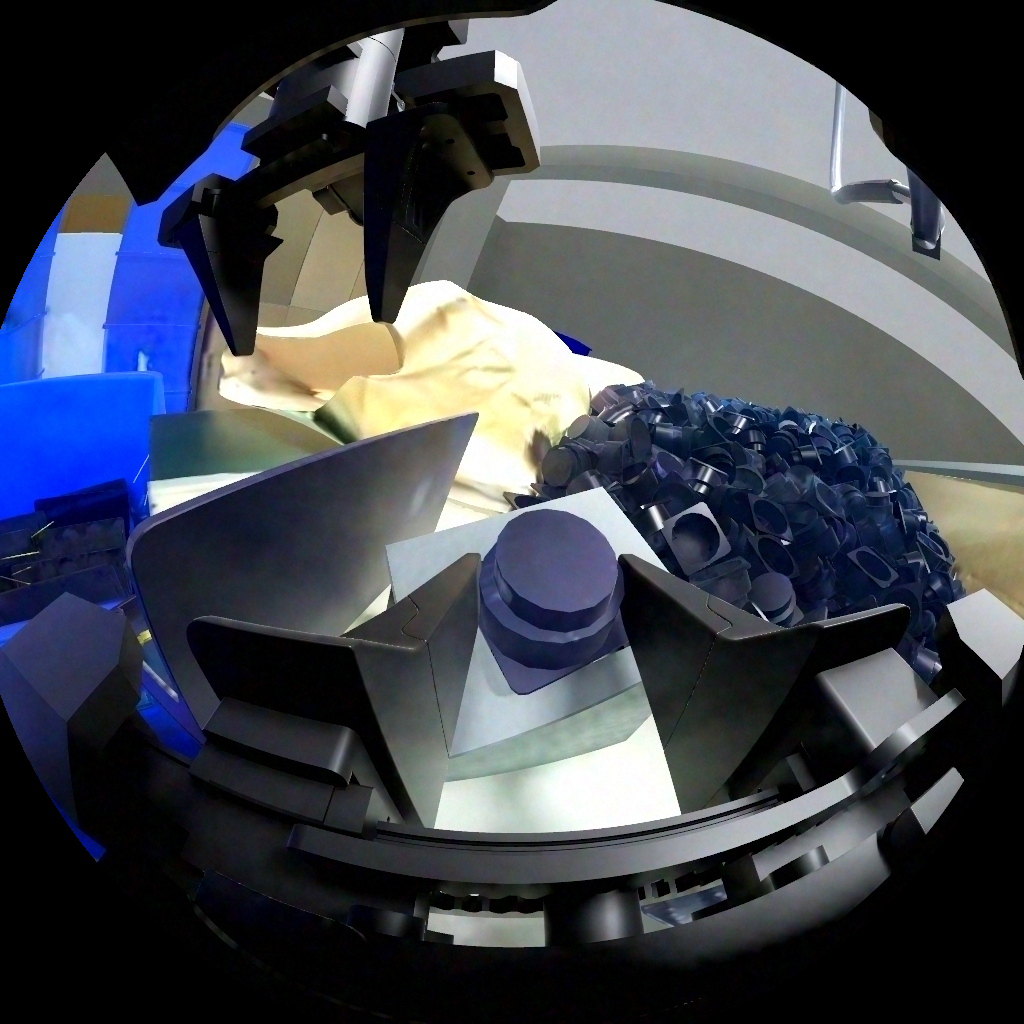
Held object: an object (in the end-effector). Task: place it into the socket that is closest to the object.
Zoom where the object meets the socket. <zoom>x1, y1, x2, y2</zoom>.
<zoom>350, 450, 740, 840</zoom>
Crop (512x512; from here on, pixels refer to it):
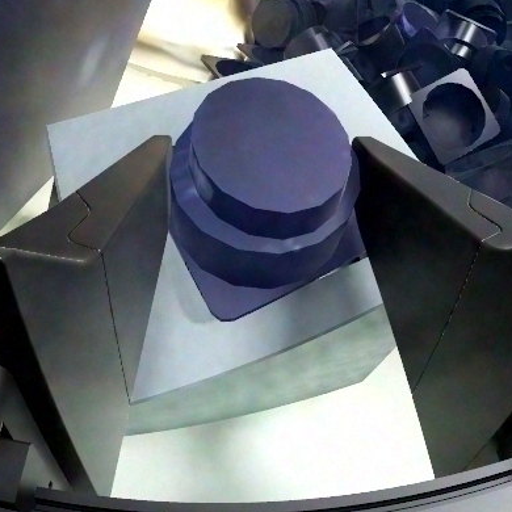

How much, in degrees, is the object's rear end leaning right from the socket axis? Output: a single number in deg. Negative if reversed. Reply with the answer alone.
+0.6

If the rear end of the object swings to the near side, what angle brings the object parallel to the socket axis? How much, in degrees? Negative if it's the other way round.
+0.7

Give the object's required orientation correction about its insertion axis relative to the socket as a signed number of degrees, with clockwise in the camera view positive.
5.4°

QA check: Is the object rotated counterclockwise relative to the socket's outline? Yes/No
Yes

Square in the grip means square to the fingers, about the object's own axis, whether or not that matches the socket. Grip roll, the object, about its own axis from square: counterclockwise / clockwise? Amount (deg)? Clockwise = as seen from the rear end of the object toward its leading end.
counterclockwise, 26.8°

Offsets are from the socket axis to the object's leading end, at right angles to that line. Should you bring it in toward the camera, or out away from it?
Out away from it

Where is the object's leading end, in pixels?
(258, 212)

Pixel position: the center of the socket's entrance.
(248, 205)

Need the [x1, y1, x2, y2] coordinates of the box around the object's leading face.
[142, 122, 380, 328]

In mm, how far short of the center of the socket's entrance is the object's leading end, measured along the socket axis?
0.9 mm

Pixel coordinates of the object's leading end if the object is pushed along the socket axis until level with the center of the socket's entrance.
(258, 214)

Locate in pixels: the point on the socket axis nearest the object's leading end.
(248, 203)

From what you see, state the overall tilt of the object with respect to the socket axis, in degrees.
0.9°
